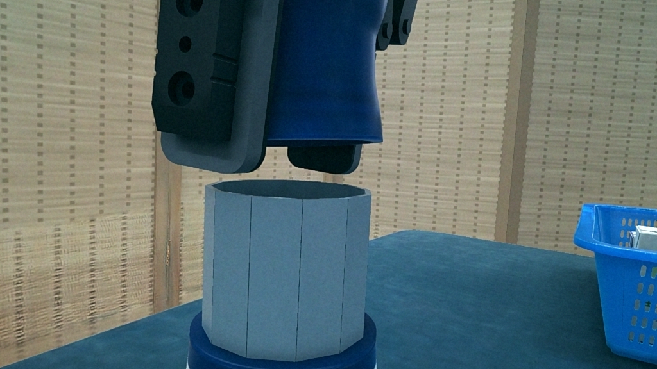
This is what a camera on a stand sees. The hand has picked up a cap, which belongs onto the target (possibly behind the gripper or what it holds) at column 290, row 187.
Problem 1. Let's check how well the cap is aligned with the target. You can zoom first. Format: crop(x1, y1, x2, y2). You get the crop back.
crop(150, 0, 490, 340)
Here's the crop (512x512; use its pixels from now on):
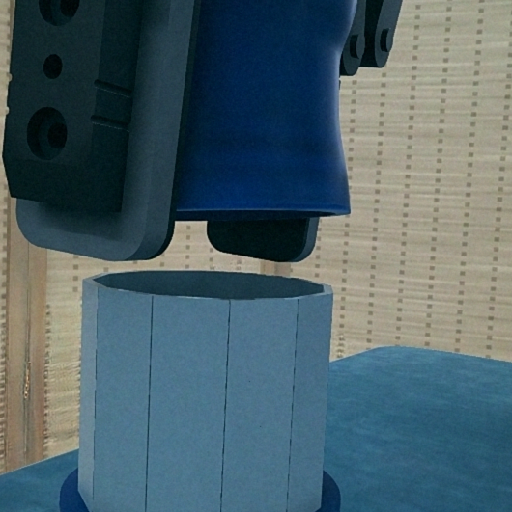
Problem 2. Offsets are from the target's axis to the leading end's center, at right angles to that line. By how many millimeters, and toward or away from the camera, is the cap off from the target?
5.0 mm away from the camera.
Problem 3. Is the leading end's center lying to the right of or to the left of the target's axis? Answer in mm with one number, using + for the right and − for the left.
-0.5
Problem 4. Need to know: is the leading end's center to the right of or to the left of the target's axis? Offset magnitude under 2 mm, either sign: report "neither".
neither
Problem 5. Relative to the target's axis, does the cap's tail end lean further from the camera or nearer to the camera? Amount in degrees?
further, 3°
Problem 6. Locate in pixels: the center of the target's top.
(211, 282)
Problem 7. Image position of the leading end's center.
(211, 216)
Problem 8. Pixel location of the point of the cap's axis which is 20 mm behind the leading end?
(208, 97)
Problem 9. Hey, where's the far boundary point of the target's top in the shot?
(211, 270)
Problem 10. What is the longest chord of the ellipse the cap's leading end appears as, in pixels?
283 px
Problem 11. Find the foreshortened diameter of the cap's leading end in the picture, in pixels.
11 px
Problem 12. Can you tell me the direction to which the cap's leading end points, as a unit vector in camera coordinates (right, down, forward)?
[0.02, 1.00, 0.05]
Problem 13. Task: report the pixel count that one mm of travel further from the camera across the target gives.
0.7
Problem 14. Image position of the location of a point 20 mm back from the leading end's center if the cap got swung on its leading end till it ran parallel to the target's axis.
(216, 96)
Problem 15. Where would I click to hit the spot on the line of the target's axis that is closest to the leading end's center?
(214, 217)
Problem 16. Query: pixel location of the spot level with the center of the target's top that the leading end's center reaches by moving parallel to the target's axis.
(208, 279)
